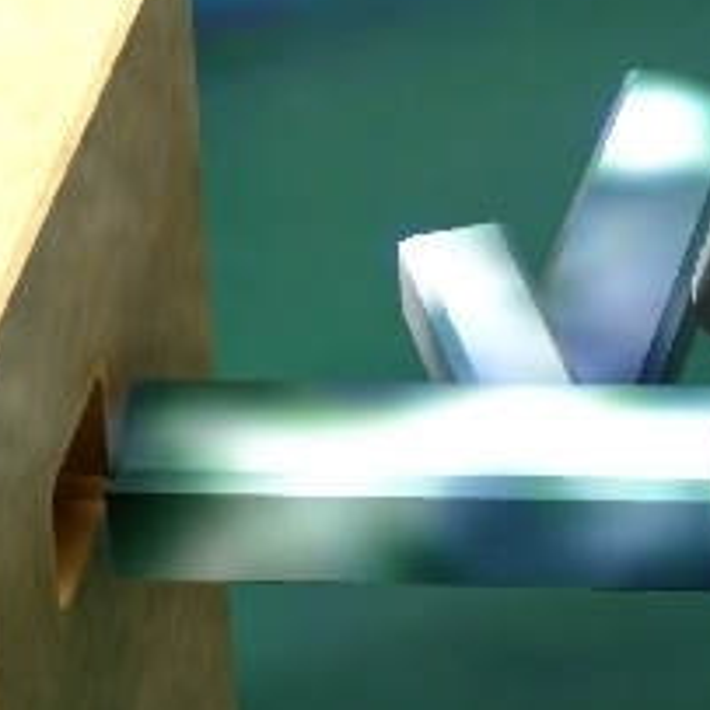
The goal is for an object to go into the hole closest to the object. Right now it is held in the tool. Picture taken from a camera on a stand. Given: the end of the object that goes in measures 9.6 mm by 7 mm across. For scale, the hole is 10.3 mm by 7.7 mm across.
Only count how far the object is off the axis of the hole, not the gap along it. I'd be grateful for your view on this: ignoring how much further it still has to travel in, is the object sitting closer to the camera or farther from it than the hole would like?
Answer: farther
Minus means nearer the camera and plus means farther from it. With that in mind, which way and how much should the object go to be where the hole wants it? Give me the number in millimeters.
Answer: -5.0 mm
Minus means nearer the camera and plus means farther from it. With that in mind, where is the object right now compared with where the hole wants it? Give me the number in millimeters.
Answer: +5.0 mm
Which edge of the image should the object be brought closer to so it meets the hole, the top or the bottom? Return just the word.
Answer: bottom
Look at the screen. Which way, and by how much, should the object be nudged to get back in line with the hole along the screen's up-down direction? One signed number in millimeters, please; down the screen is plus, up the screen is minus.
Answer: +0.9 mm
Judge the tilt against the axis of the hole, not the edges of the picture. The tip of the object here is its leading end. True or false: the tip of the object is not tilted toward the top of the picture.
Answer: True
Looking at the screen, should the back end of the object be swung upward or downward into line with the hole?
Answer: downward
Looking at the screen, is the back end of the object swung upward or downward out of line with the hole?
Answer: upward
